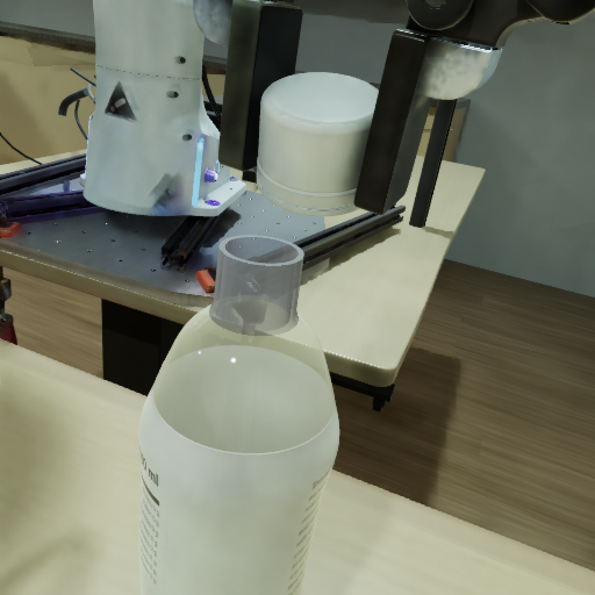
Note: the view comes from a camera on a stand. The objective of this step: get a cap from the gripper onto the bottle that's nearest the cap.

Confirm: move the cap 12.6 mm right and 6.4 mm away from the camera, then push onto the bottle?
Not yet. That move goes the wrong way. Tilt the cap's rear end 4.6° right and 20.3° away from the camera, pivoting on its bottom. Move the cap 12.6 mm left and 6.4 mm away from the camera. Then push it straight on.
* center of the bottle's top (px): (262, 249)
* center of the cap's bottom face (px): (317, 182)
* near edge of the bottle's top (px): (258, 264)
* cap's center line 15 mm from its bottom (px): (321, 129)
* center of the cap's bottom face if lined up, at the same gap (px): (271, 170)
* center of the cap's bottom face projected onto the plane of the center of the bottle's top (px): (304, 263)
